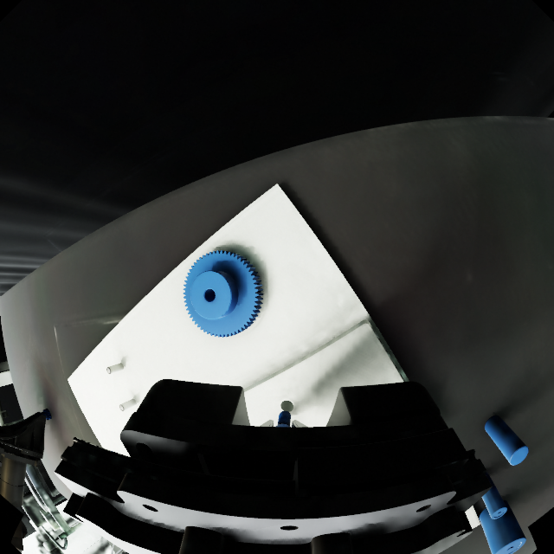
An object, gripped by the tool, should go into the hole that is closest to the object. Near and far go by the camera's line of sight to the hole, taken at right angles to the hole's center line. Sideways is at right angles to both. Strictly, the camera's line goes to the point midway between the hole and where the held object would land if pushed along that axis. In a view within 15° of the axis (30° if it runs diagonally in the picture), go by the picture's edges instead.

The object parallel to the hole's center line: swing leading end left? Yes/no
no

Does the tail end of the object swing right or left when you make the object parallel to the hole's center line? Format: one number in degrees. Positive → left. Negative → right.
12

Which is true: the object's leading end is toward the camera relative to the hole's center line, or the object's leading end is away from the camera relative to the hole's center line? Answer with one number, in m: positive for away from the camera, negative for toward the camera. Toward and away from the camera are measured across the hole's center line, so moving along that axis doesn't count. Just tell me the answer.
0.0053

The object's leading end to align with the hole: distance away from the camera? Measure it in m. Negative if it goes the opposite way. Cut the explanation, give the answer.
-0.0053
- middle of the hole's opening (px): (287, 406)
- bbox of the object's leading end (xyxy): [278, 410, 290, 420]
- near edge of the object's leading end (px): (287, 410)
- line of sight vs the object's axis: 31°
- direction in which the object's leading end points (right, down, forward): [0.08, -0.01, 1.00]
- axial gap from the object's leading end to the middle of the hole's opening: 0.0035 m
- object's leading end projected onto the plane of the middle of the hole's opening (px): (286, 413)
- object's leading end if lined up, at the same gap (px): (285, 408)
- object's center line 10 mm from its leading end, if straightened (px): (280, 422)
